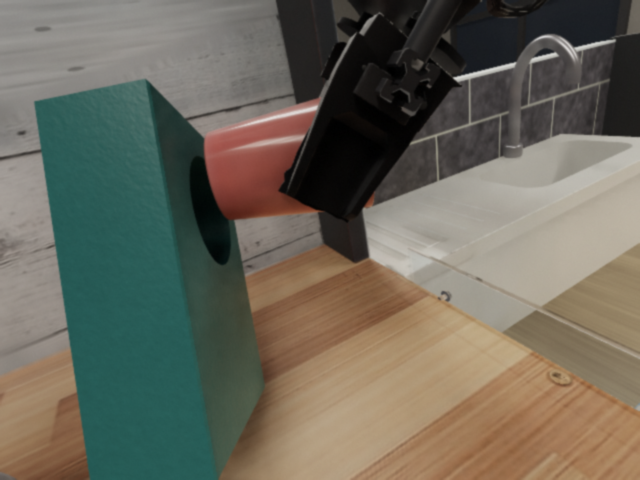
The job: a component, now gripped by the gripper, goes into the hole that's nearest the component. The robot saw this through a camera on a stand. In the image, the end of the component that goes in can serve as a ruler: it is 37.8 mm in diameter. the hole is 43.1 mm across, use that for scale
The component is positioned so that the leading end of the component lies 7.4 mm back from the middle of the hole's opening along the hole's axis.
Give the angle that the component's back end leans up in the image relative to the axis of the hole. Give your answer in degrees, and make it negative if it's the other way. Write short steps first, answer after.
Leading end at x=220, y=177
20 mm back along its center line: x=272, y=166
If it were straight, that would be at x=272, y=166
The difference has a component of 0.4 px down in the image
At about 2.77 px/mm, that's 0.4 / 2.77 = 0.1 mm
Its back end leans asin(0.1 / 20) = 0° that way
Answer: 0
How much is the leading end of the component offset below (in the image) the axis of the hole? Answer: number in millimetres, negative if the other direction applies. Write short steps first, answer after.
Leading end at x=220, y=177, hole at x=212, y=211
Gap along the axis ≈ 7.4 mm
Pushed straight in, it lands at x=200, y=181
Its miss has a component of 31.9 px up in the image
Scale that way ≈ 2.67 px/mm
Offset = 31.9 / 2.67 = 11.9 mm
Answer: -11.9
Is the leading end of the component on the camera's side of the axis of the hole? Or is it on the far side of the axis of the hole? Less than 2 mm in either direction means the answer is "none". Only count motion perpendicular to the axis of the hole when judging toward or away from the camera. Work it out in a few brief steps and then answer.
Leading end at x=220, y=177, hole at x=212, y=211
Gap along the axis ≈ 7.4 mm
Pushed straight in, it lands at x=200, y=181
Its miss has a component of 4.4 px towards the camera
Scale that way ≈ 0.76 px/mm
Offset = 4.4 / 0.76 = 5.8 mm
Answer: Camera's side
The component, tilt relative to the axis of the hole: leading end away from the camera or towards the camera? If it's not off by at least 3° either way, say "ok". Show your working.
If it were straight, the component would be seen about 76° from end-on
It's seen about 76° from end-on
Its back end leans 76 - 76 = 0°
Answer: ok
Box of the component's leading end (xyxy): [202, 132, 234, 220]
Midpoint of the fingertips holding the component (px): x=313, y=188
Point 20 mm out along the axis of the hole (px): x=262, y=201
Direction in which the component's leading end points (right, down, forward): [-0.98, 0.19, 0.01]
